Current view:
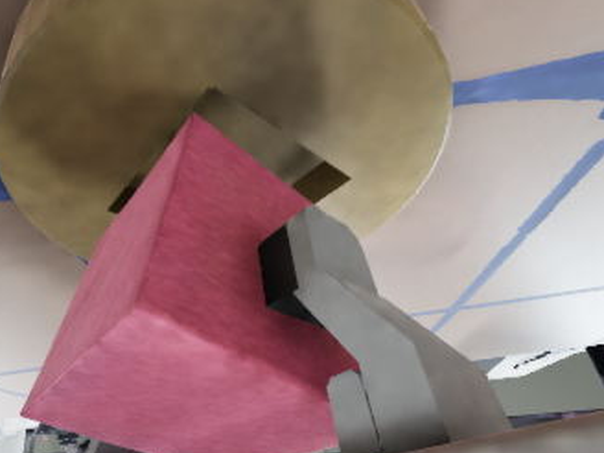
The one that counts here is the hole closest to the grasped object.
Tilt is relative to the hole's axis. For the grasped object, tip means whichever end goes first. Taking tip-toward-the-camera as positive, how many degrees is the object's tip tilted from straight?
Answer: -15 degrees

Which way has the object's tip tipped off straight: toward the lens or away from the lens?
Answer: Away from the lens, by 15°.

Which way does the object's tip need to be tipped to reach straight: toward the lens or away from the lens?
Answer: Toward the lens, by 15°.

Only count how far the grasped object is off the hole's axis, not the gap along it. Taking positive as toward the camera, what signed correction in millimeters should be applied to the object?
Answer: -3.6 mm

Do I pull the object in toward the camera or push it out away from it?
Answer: Push it out away from the camera, 3.6 mm.

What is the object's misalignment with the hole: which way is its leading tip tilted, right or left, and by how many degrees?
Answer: Right, 8 degrees

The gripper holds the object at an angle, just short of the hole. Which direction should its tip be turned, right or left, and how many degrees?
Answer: Left, 8 degrees

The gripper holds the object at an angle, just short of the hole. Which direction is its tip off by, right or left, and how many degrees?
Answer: Right, 8 degrees

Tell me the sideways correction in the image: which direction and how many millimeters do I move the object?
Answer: Right, 4.4 mm

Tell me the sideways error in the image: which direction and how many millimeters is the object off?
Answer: Left, 4.4 mm

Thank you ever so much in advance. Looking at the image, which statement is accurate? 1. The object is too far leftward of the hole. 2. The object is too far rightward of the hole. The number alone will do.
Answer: 1
